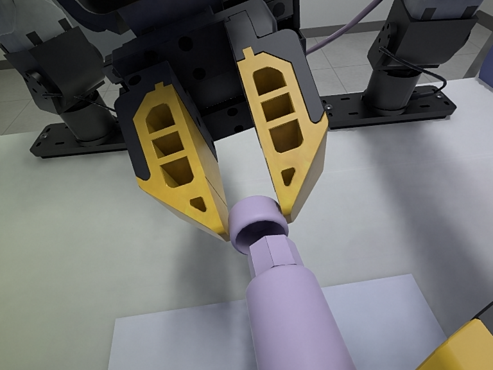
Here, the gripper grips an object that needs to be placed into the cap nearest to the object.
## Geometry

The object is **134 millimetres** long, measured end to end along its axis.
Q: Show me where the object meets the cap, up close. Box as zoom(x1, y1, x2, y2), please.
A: zoom(160, 140, 390, 370)
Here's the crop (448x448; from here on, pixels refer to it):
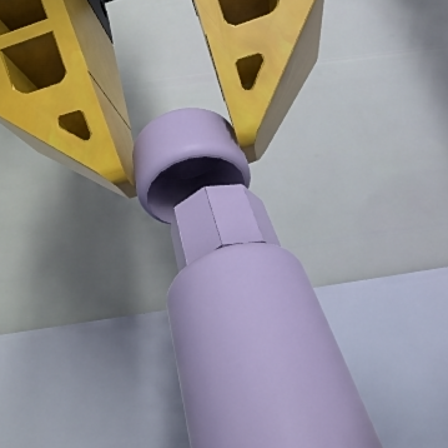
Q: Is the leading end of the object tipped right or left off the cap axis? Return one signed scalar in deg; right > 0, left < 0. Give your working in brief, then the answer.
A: Leading end at (216, 216)
30 mm back along its center line: (274, 408)
If it were straight, that would be at (271, 409)
The difference has a component of 3.7 px right
At about 7.99 px/mm, that's 3.7 / 7.99 = 0.5 mm
Its rear end leans asin(0.5 / 30) = 1° that way, so its leading end points left
Final answer: -1
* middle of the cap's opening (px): (196, 192)
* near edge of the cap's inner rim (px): (186, 158)
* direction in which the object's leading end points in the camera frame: [-0.17, -0.58, 0.79]
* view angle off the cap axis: 50°
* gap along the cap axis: 5.9 mm
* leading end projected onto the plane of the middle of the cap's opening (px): (208, 190)
